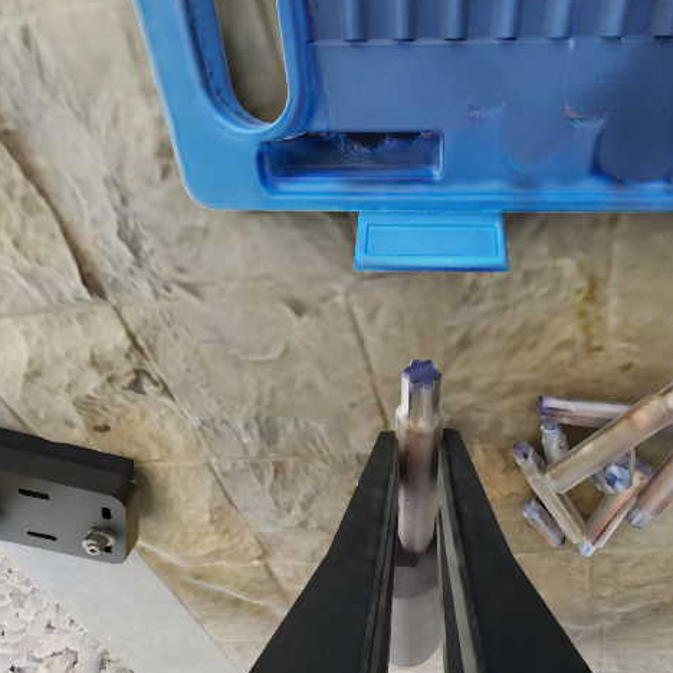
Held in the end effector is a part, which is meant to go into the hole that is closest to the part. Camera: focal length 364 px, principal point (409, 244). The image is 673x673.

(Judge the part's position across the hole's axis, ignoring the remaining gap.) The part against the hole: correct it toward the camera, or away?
toward the camera
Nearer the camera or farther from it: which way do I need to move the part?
Nearer the camera.
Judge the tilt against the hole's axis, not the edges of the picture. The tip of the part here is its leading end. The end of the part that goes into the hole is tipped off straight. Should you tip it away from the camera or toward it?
toward
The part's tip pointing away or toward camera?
away
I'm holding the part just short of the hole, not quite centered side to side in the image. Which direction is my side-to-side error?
Rightward.
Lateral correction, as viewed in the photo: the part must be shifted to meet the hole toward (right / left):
Left
